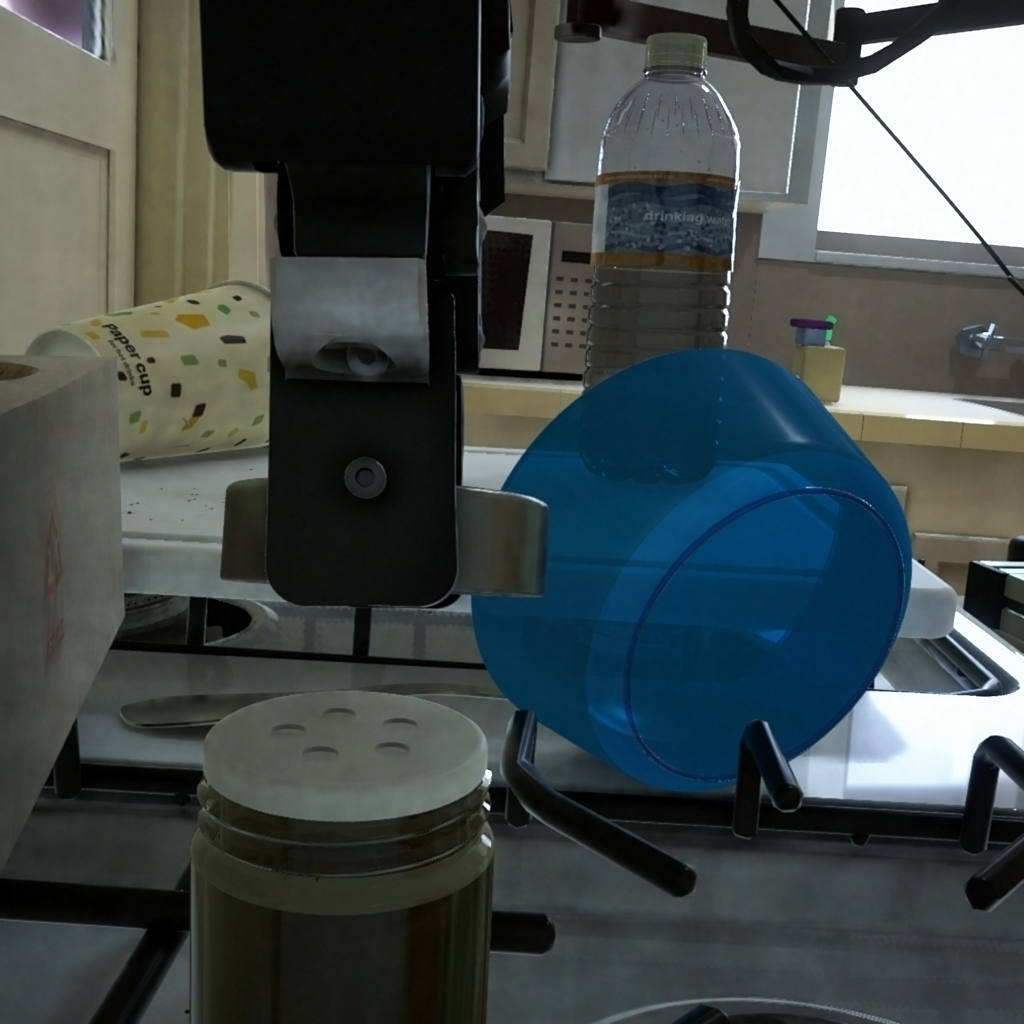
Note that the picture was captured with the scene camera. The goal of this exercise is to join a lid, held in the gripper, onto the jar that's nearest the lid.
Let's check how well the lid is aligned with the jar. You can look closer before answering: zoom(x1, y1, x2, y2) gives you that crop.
zoom(140, 360, 740, 960)
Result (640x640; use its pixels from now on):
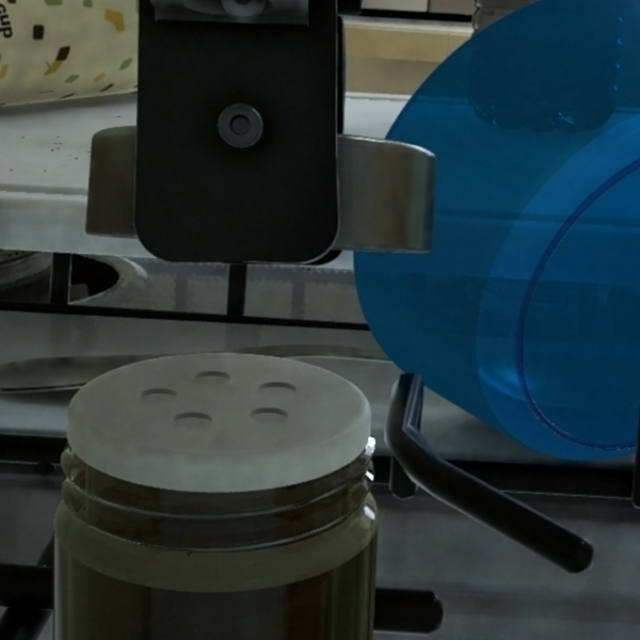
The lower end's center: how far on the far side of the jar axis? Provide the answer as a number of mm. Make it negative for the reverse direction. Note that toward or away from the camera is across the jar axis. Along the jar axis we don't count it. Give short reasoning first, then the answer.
Lower end at (260, 244), jar at (221, 398)
Gap along the axis ≈ 20.5 mm
Pushed straight on, it lands at (255, 394)
Its miss has a component of 4.1 px away from the camera
Scale that way ≈ 2.7 px/mm
Offset = 4.1 / 2.7 = 1.5 mm
Final answer: 1.5
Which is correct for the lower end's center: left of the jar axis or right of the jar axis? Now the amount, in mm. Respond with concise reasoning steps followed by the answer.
Lower end at (260, 244), jar at (221, 398)
Gap along the axis ≈ 20.5 mm
Pushed straight on, it lands at (255, 394)
Its miss has a component of 34.0 px right
Scale that way ≈ 7.62 px/mm
Offset = 34.0 / 7.62 = 4.5 mm
Final answer: right, 4.5 mm
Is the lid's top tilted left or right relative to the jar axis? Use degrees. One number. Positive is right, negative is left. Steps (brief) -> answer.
Lower end at (260, 244)
10 mm back along its center line: (265, 167)
If it were straight, that would be at (263, 168)
The difference has a component of 2.3 px right
At about 7.75 px/mm, that's 2.3 / 7.75 = 0.3 mm
Its top leans asin(0.3 / 10) = 2° that way, so its lower end points left
Final answer: 2
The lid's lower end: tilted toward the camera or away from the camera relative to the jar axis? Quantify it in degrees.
toward, 15°
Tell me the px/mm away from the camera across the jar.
2.7
